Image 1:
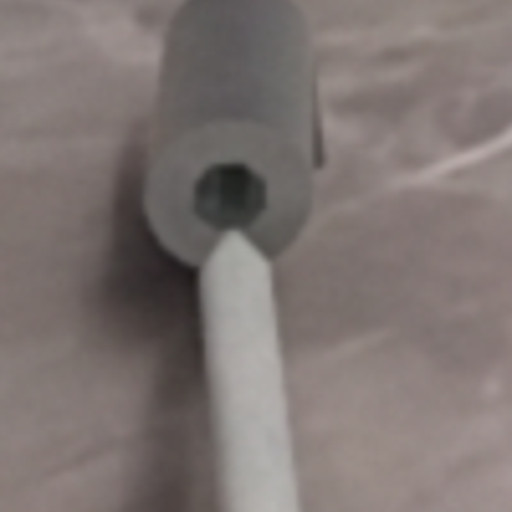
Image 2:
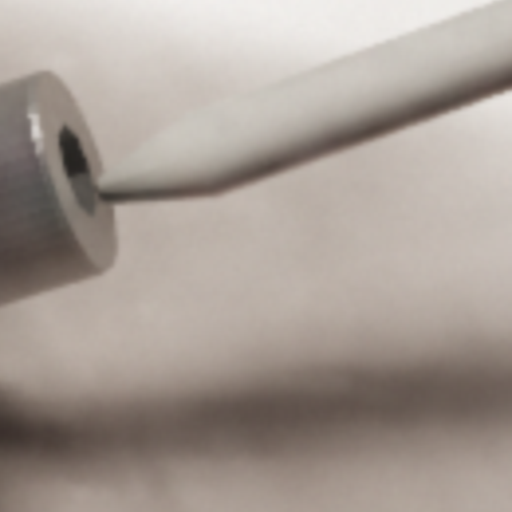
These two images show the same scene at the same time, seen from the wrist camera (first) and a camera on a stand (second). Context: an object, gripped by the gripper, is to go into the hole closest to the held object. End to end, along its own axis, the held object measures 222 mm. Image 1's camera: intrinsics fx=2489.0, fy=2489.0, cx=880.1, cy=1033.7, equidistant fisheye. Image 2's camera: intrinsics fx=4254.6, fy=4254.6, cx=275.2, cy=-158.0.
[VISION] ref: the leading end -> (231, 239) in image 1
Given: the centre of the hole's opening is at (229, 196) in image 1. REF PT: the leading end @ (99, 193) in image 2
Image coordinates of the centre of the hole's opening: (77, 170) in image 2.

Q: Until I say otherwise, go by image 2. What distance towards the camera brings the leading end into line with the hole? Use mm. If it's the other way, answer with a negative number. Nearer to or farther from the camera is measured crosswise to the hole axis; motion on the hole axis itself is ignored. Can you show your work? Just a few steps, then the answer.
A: Image 2: leading end at (99, 193), hole at (77, 170)
Image 1: leading end at (231, 239), hole at (229, 196)
Let g be the gap along the axis, d the offset away from image 2's camera, and s the offset downward in image 2
s ≈ 2.0 mm
In image 2 it looks 1.0 mm out along the axis: 0.97 g + 0.25 d = 1.0
In image 1 it looks 3.8 mm out along the axis: 0.42 g + 0.75 d + 0.51 s = 3.8
Solving: g = 0.1 mm, d = 3.7 mm
Final answer: 3.7

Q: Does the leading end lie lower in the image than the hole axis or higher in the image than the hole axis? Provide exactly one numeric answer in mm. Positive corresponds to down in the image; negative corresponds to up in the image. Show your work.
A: Leading end at (99, 193), hole at (77, 170)
Gap along the axis ≈ 0.1 mm
Pushed straight in, it lands at (98, 193)
Its miss has a component of 28.0 px down in the image
Scale that way ≈ 13.95 px/mm
Offset = 28.0 / 13.95 = 2.0 mm
Final answer: 2.0

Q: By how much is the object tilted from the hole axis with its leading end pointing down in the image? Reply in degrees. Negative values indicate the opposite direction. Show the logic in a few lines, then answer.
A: Leading end at (99, 193)
20 mm back along its center line: (357, 98)
If it were straight, that would be at (358, 110)
The difference has a component of 11.5 px up in the image
At about 14.02 px/mm, that's 11.5 / 14.02 = 0.8 mm
Its tail end leans asin(0.8 / 20) = 2° that way, so its leading end points down in the image
Final answer: 2

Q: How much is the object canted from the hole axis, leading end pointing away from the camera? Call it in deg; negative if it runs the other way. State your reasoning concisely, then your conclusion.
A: Leading end at (99, 193)
20 mm back along its center line: (357, 98)
If it were straight, that would be at (358, 110)
The difference has a component of 2.5 px farther from the camera
At about 2.57 px/mm, that's 2.5 / 2.57 = 1.0 mm
Its tail end leans asin(1.0 / 20) = 3° that way, so its leading end points closer to the camera
Final answer: -3
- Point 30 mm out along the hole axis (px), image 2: (473, 44)
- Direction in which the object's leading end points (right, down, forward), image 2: [-0.93, 0.35, 0.13]
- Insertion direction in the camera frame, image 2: [-0.93, 0.31, 0.18]
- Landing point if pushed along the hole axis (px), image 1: (231, 238)
